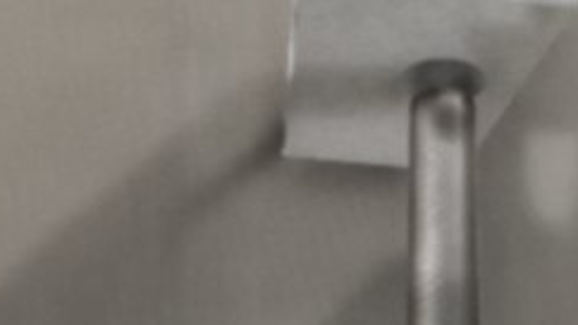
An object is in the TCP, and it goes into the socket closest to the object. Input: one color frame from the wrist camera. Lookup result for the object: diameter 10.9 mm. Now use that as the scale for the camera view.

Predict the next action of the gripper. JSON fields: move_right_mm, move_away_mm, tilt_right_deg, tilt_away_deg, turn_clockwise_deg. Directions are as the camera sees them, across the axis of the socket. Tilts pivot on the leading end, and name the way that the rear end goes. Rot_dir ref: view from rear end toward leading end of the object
{"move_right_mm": 0.0, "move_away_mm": 3.2, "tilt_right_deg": 0, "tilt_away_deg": 4, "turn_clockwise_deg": 0}
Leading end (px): (442, 102)
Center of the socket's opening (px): (442, 82)
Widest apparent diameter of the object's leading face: 66 px
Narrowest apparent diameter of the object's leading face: 35 px
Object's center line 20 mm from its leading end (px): (443, 214)
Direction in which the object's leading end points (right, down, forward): [0.00, -0.93, 0.36]
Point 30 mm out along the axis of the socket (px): (443, 250)

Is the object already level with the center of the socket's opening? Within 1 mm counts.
No
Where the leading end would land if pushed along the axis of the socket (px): (442, 72)
